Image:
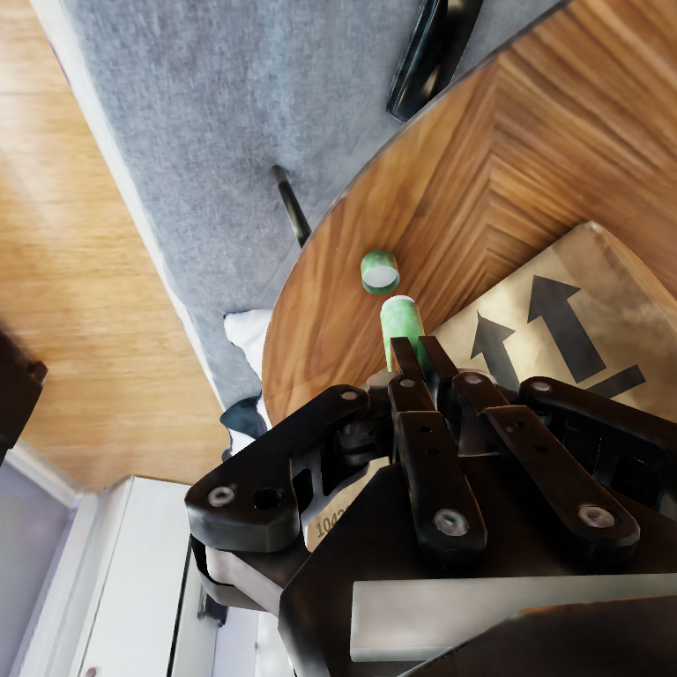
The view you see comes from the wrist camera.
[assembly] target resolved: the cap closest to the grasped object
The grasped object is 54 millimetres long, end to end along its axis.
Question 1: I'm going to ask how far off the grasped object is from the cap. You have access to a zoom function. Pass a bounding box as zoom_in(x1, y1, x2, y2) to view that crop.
zoom_in(330, 250, 450, 370)
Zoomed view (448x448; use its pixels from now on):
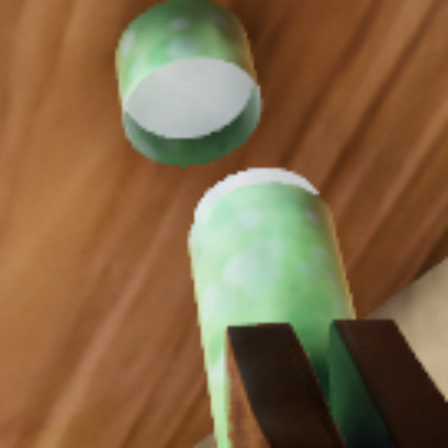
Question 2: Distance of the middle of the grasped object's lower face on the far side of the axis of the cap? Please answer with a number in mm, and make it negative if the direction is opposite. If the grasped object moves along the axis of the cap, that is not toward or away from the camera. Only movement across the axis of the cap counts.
+6.2
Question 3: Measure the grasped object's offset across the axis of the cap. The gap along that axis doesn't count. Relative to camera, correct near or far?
Near
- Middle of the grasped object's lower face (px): [255, 209]
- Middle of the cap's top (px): [188, 91]
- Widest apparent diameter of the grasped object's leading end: 128 px
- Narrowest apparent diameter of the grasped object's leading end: 90 px
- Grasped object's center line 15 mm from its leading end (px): [273, 295]
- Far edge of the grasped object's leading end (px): [263, 253]
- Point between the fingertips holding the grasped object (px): [300, 397]
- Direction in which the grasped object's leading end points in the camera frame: [-0.04, -0.74, 0.67]
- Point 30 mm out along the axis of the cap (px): [216, 249]
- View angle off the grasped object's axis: 44.8 deg
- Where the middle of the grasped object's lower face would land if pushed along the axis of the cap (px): [237, 117]
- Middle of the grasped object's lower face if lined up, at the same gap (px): [204, 183]
